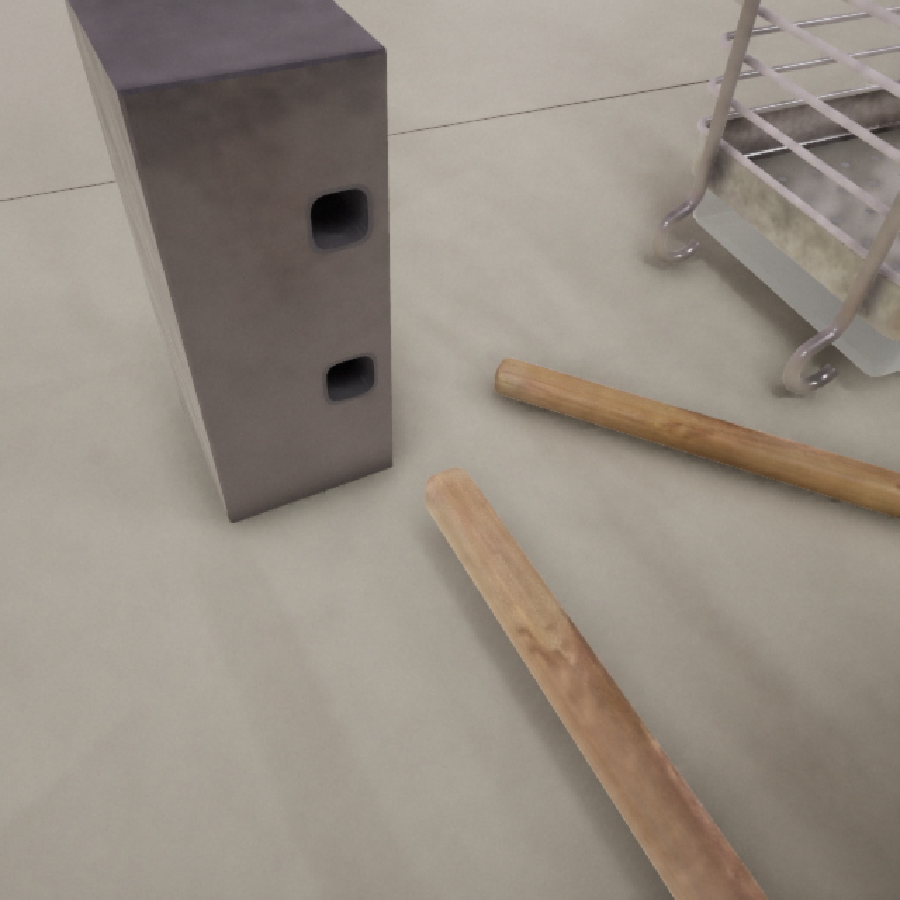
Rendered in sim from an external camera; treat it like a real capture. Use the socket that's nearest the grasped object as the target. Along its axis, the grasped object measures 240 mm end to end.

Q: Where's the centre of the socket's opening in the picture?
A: x=350, y=379
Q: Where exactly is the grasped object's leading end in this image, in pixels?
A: x=441, y=481
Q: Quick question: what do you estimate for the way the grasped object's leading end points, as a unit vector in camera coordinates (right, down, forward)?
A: [-0.47, -0.67, 0.57]
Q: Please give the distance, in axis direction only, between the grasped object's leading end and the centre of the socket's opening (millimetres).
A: 32 mm
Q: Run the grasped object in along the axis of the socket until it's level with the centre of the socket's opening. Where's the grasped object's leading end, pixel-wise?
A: x=360, y=358
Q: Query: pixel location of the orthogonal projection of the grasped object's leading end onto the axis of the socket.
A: x=429, y=503
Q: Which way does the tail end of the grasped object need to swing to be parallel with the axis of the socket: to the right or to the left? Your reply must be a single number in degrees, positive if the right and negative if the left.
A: 0
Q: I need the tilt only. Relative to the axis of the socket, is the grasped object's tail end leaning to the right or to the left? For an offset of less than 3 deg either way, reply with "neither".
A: neither
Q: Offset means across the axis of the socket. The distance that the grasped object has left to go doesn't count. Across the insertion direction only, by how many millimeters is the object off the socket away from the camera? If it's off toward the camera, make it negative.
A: -3 mm
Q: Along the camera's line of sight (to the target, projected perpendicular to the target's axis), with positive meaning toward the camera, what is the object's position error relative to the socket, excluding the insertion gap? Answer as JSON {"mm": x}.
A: {"mm": 3}
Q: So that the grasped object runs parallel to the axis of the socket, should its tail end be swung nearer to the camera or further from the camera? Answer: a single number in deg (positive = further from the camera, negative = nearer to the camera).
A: -1
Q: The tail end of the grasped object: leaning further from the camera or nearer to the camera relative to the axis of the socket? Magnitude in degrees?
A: Further, 1 deg
